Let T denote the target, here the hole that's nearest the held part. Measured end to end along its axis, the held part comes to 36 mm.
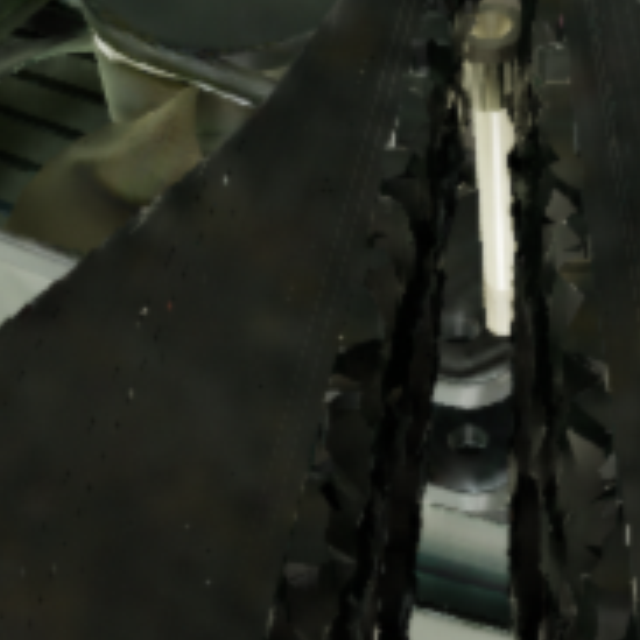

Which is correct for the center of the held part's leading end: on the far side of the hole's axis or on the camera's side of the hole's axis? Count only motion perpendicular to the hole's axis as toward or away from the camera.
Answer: Camera's side
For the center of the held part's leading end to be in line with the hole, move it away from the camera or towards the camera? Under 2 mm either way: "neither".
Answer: Away
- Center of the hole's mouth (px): [458, 327]
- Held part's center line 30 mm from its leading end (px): [492, 84]
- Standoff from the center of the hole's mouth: 8.9 mm
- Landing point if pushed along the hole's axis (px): [508, 381]
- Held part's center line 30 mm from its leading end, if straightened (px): [494, 84]
